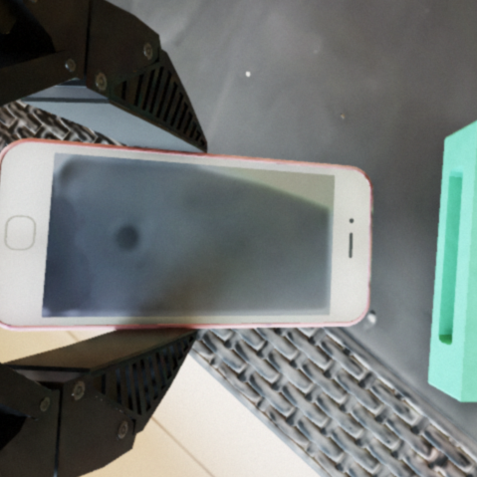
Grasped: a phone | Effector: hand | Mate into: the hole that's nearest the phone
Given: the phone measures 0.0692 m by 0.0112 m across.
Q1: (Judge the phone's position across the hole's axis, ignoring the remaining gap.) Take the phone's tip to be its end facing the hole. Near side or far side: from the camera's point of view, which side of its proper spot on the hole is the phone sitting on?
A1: Far side

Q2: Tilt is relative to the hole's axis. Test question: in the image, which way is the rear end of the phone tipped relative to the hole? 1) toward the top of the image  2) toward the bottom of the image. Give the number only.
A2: 2

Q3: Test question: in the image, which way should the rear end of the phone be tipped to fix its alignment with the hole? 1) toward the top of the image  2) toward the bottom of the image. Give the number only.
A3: 1

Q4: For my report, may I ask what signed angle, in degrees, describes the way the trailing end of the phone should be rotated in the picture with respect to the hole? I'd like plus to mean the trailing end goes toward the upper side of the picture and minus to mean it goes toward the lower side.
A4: +4°
